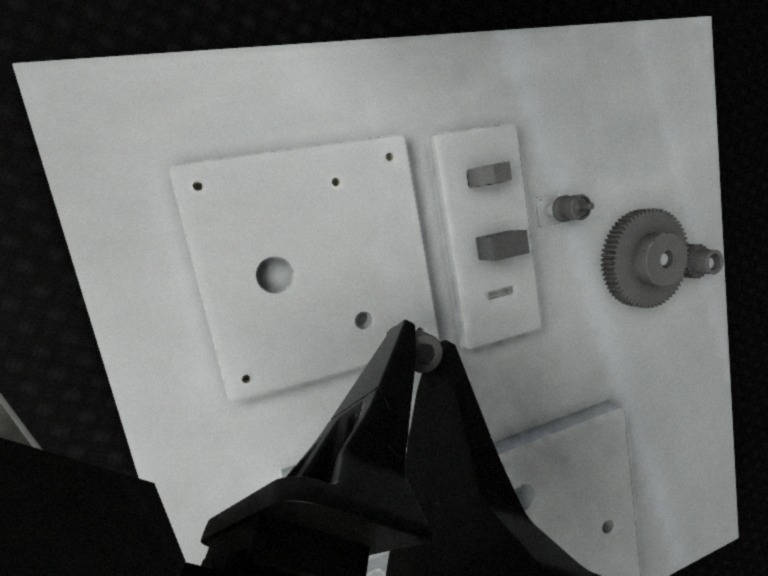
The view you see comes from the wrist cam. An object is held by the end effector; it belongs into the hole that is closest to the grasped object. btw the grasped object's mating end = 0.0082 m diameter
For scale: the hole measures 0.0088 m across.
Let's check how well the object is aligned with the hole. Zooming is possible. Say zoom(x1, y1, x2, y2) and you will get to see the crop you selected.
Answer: zoom(320, 260, 450, 390)
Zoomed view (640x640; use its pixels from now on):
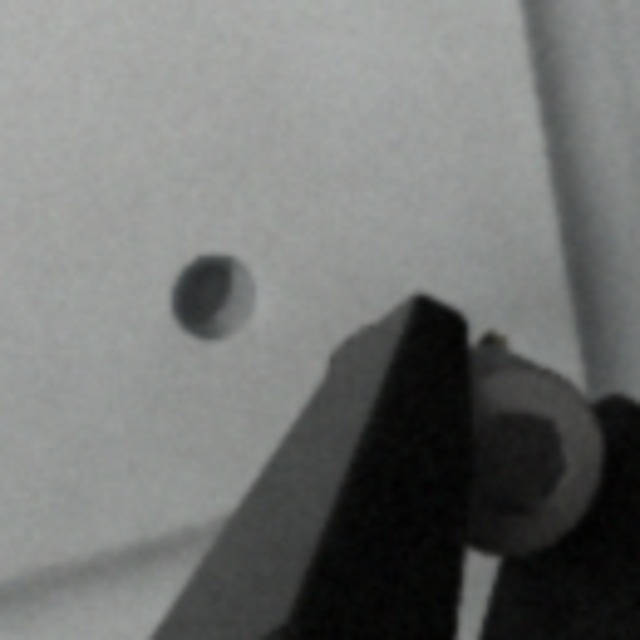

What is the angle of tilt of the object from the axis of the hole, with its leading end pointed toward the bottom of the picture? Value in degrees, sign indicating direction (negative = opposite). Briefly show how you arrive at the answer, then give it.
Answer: Leading end at [374, 375]
20 mm back along its center line: [471, 435]
If it were straight, that would be at [470, 435]
The difference has a component of 0.6 px toward the bottom of the picture
At about 14.07 px/mm, that's 0.6 / 14.07 = 0.0 mm
Its rear end leans asin(0.0 / 20) = 0° that way
Final answer: 0

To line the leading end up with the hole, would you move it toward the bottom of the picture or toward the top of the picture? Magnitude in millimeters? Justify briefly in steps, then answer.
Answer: Leading end at [374, 375], hole at [215, 297]
Gap along the axis ≈ 54.9 mm
Pushed straight in, it lands at [194, 263]
Its miss has a component of 35.9 px toward the top of the picture
Scale that way ≈ 9.62 px/mm
Offset = 35.9 / 9.62 = 3.7 mm
Final answer: down, 3.7 mm

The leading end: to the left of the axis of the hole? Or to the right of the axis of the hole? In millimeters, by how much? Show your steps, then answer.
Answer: Leading end at [374, 375], hole at [215, 297]
Gap along the axis ≈ 54.9 mm
Pushed straight in, it lands at [194, 263]
Its miss has a component of 20.9 px to the left
Scale that way ≈ 9.44 px/mm
Offset = 20.9 / 9.44 = 2.2 mm
Final answer: left, 2.2 mm

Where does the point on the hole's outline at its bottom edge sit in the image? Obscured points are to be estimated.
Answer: [215, 340]

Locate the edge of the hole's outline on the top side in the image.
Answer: [215, 254]

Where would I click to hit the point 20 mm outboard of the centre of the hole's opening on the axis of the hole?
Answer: [271, 334]
